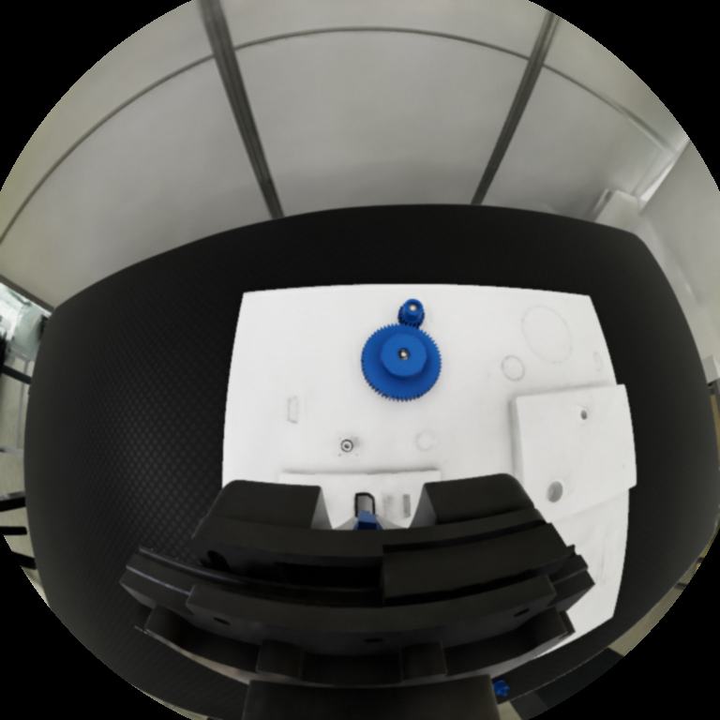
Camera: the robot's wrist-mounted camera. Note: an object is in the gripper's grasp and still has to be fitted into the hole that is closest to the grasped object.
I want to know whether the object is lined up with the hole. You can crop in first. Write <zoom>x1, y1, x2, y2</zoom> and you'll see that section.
<zoom>330, 460, 430, 560</zoom>
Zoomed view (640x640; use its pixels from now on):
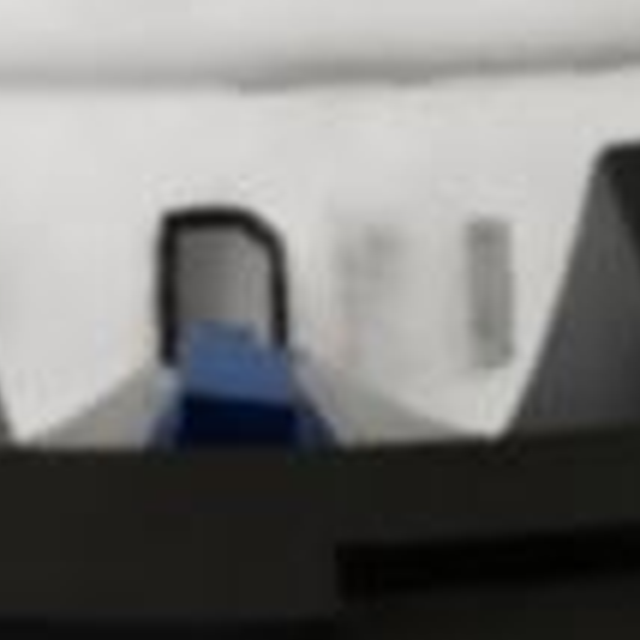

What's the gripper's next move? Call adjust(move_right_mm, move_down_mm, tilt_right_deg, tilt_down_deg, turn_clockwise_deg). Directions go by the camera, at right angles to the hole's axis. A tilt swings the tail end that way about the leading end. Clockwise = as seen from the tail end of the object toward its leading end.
adjust(-0.5, -6.9, -1, -8, -9)

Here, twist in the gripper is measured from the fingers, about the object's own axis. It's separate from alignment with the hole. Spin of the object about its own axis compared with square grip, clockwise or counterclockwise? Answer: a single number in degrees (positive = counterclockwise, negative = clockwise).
-8
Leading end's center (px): [229, 404]
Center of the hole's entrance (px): [225, 309]
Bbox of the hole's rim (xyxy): [177, 227, 272, 390]
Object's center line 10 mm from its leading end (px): [230, 441]
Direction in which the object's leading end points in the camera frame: [0.01, 0.22, 0.98]

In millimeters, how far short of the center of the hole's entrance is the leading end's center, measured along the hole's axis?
Can't tell exactly from nearly end-on: about 9 to 30 mm. A look from the side would settle it.
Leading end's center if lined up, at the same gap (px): [224, 339]
